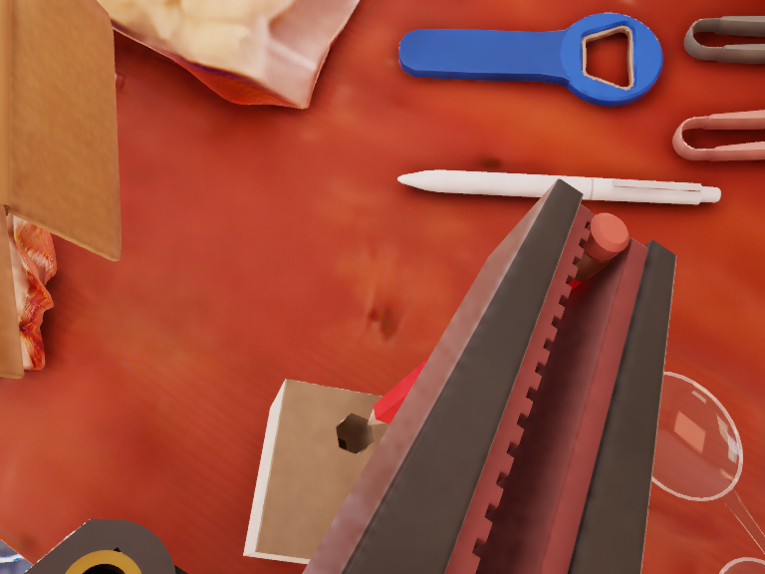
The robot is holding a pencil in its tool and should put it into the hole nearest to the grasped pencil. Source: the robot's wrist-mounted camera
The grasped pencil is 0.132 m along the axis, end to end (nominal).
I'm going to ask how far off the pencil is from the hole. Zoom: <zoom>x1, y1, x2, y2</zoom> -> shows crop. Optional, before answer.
<zoom>300, 360, 410, 470</zoom>
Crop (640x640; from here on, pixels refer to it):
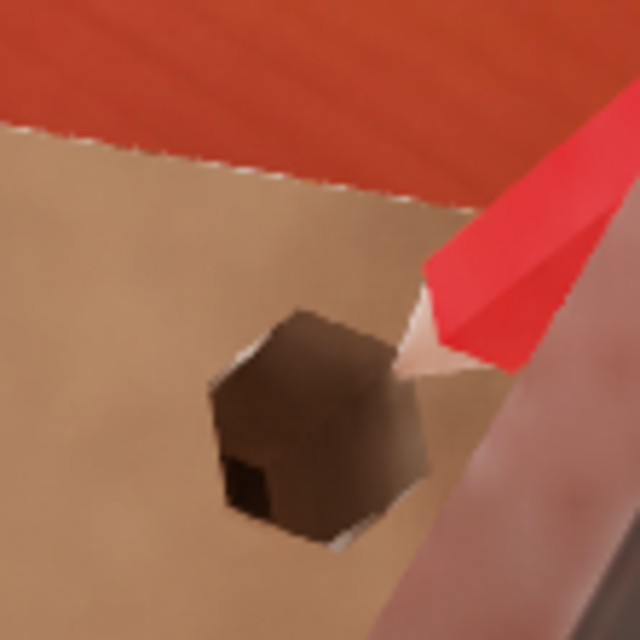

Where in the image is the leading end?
(396,373)

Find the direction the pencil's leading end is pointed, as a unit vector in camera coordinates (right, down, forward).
[-0.29, 0.39, 0.87]

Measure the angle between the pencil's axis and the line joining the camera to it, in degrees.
20°

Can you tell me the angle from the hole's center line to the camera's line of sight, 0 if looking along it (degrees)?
16°

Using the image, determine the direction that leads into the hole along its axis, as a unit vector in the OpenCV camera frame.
[-0.25, 0.36, 0.90]

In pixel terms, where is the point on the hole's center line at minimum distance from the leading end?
(338,413)

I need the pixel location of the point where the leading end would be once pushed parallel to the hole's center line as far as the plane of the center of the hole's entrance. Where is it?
(376,389)

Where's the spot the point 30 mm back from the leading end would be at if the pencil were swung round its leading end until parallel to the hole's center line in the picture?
(544,254)

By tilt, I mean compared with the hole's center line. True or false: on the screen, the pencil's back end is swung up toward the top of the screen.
True

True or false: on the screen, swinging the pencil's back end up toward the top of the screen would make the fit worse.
True

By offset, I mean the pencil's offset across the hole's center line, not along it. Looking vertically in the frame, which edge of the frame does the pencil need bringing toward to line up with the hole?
The bottom edge

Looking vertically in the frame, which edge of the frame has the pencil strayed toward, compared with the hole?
The top edge

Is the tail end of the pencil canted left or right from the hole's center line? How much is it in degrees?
right, 3°

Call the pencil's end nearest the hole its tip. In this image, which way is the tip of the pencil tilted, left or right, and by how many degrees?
Left, 3 degrees
